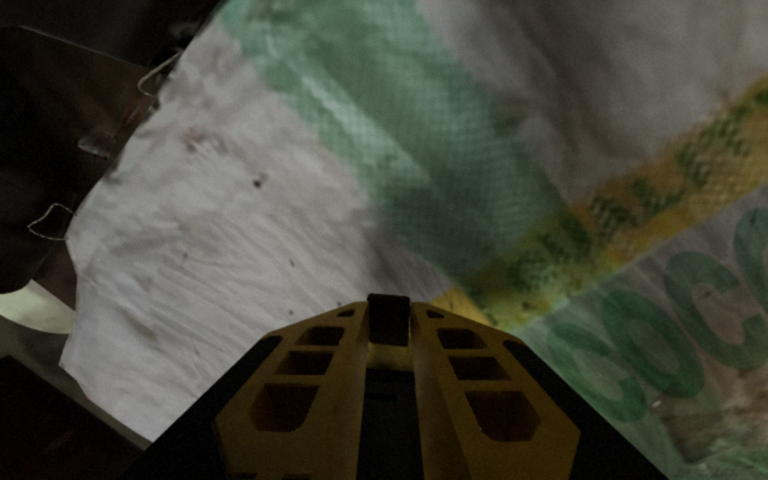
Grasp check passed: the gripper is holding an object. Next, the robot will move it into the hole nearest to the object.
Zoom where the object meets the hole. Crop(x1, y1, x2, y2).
crop(290, 270, 440, 420)
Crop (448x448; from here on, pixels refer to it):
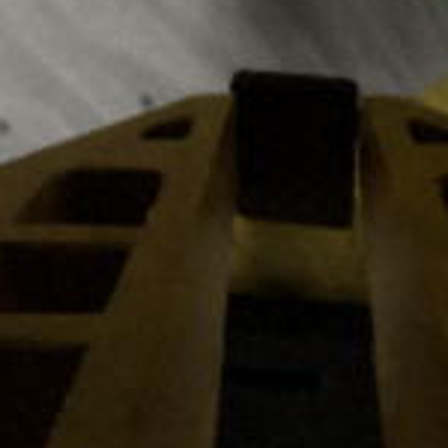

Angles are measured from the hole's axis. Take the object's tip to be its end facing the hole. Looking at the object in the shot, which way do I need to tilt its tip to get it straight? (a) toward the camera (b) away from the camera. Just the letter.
b

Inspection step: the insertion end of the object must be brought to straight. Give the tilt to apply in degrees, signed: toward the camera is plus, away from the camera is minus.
-5.3°

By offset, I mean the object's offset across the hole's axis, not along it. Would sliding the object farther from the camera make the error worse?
Yes

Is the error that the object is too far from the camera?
Yes

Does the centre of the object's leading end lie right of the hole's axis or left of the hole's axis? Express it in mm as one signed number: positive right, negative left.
4.5

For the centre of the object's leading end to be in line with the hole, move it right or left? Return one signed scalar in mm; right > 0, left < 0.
-4.5

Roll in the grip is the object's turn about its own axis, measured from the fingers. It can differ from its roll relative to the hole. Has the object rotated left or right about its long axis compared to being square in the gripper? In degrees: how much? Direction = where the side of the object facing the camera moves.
7.3 degrees left

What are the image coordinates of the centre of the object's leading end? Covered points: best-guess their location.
(294, 219)

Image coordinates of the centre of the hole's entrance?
(265, 378)

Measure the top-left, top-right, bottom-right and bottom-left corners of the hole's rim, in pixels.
(212, 364), (321, 372), (320, 393), (209, 384)

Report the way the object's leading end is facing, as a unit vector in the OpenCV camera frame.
[0.01, 0.91, 0.42]

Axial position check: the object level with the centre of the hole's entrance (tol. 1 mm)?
no

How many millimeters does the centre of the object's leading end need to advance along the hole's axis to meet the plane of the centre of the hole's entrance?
31.6 mm

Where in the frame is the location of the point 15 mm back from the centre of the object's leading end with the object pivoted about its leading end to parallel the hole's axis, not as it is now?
(295, 142)

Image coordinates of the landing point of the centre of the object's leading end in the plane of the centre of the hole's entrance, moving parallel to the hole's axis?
(293, 348)
